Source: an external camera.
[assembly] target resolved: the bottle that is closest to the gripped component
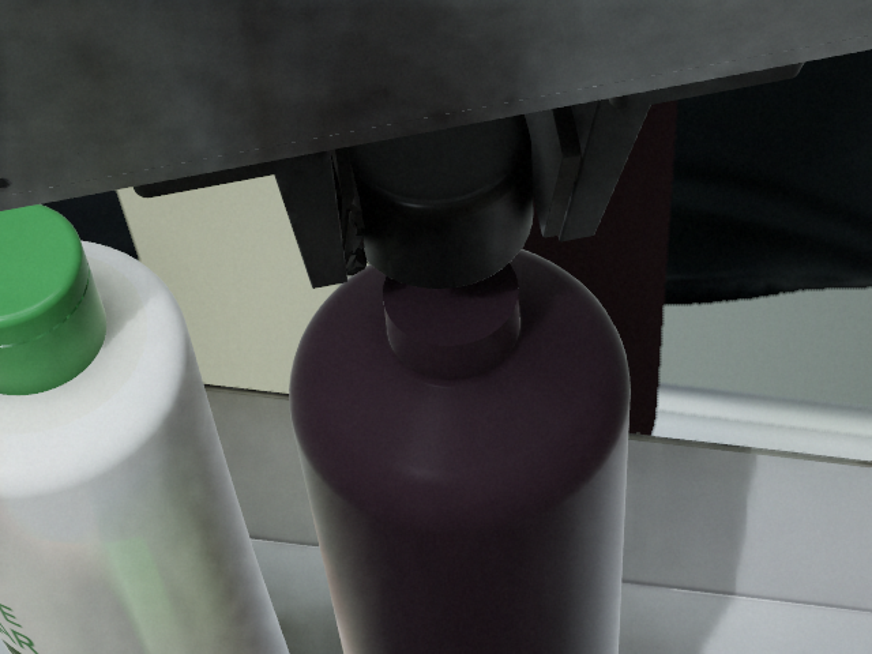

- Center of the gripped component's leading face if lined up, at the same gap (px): (445, 237)
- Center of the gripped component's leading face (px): (441, 215)
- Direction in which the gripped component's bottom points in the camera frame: [0.06, 0.56, 0.83]
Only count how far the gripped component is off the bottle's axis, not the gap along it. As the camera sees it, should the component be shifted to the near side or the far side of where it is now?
the near side
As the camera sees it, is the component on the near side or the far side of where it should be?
the far side
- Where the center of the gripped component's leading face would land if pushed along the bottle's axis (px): (446, 268)
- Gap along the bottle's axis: 16.0 mm
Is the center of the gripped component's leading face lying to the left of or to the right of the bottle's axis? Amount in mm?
Left, 0.4 mm
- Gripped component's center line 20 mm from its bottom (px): (435, 146)
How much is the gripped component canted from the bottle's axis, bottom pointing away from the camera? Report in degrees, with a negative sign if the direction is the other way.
2
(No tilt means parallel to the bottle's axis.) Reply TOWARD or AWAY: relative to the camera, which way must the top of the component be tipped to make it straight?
AWAY
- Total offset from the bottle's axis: 5.5 mm
